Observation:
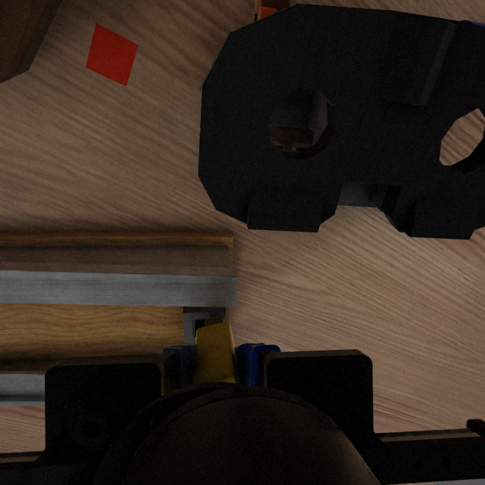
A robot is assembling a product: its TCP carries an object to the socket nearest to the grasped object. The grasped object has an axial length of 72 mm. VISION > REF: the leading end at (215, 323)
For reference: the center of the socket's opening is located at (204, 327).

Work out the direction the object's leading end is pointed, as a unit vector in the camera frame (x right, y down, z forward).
[-0.09, -0.23, 0.97]

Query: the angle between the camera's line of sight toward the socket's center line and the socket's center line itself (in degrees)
46°

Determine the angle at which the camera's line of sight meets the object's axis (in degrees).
27°

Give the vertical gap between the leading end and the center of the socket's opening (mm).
4.3 mm

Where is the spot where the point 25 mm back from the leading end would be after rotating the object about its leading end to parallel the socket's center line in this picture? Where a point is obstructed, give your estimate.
(217, 355)

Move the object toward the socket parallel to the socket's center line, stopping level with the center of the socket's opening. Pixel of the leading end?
(215, 319)

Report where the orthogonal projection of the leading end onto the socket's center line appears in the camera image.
(204, 332)

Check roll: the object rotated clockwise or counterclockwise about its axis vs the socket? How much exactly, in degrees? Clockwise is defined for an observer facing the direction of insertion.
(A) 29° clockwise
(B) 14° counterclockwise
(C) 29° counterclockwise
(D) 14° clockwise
B

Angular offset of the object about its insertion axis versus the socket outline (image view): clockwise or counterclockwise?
counterclockwise

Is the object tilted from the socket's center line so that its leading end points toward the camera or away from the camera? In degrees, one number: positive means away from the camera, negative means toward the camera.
18

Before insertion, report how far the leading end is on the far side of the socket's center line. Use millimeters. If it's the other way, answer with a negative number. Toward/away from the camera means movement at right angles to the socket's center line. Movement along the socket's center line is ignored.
-7.4

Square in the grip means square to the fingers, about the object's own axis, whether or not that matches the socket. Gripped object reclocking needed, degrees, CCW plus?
-12°

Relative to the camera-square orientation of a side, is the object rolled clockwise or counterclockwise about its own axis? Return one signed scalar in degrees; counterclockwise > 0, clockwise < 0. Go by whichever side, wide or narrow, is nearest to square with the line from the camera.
11
